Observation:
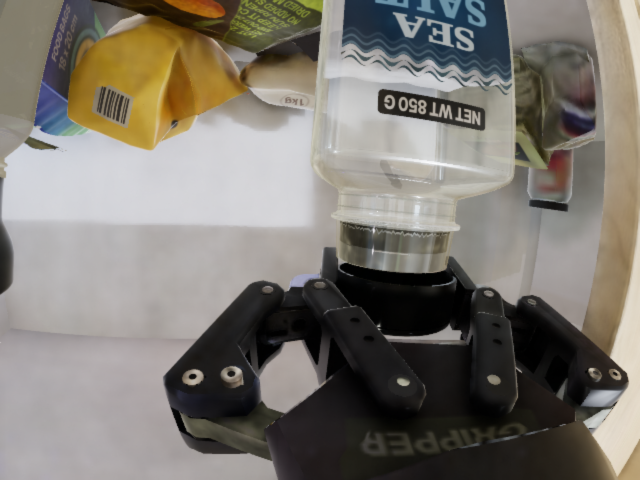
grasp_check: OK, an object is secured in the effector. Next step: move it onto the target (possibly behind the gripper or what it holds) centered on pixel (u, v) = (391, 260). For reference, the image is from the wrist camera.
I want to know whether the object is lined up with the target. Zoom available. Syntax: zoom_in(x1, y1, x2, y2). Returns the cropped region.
zoom_in(270, 160, 510, 400)
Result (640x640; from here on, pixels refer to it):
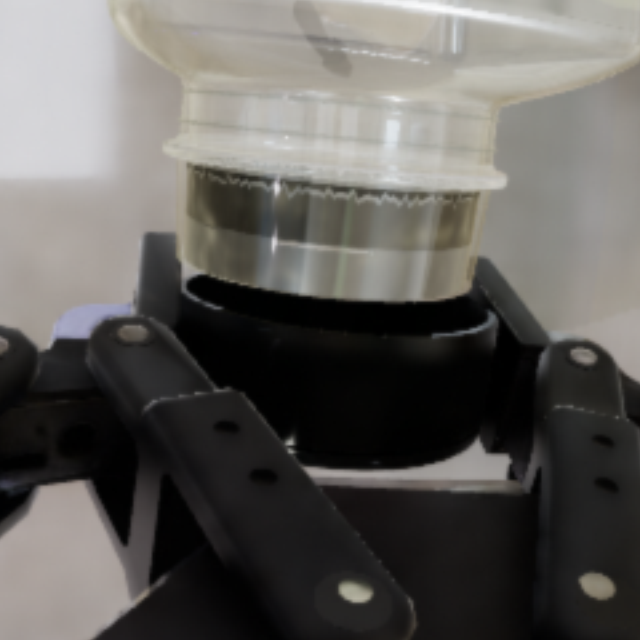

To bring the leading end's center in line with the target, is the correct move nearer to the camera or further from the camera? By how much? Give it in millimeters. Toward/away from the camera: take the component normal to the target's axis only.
Can't tell exactly from this view: somewhere between 9.0 mm nearer and 2.0 mm further. A closer look or another angle would help.

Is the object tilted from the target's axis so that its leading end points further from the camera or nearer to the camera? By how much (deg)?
0.9 deg further

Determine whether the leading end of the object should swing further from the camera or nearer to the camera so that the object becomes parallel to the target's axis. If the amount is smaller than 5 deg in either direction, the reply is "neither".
neither
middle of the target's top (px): (324, 267)
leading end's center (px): (337, 296)
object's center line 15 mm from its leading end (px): (327, 382)
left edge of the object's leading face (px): (178, 279)
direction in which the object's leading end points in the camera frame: [0.07, -0.99, -0.12]
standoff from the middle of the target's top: 5.2 mm
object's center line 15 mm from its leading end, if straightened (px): (327, 381)
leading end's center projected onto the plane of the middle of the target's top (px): (341, 265)
